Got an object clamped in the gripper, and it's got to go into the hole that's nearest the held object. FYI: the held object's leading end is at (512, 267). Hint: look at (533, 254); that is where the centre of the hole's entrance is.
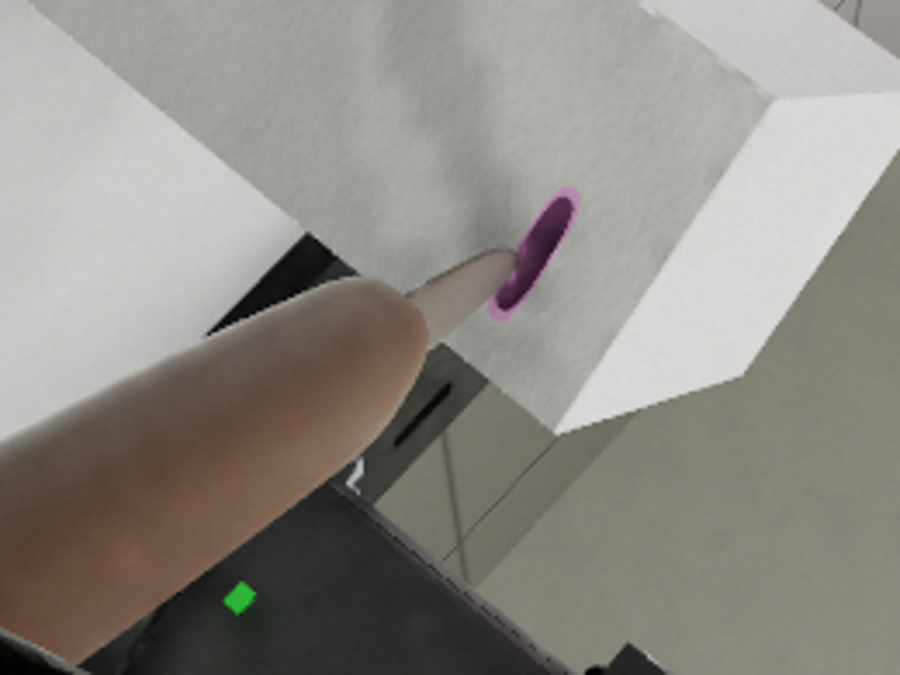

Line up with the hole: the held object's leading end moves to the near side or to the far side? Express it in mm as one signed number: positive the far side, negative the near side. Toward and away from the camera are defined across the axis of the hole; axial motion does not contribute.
-2.5
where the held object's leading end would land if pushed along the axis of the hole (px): (513, 267)
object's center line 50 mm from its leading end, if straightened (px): (253, 314)
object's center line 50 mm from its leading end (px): (335, 374)
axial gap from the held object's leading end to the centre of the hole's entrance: 0.1 mm
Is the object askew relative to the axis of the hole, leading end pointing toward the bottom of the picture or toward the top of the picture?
up
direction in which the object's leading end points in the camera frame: [0.35, -0.24, 0.90]
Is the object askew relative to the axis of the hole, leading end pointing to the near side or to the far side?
far side
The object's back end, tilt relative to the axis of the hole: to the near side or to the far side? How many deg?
near side, 7.4°
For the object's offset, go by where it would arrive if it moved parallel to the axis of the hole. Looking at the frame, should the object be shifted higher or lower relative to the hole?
Higher
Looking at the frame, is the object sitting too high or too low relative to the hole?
Too low
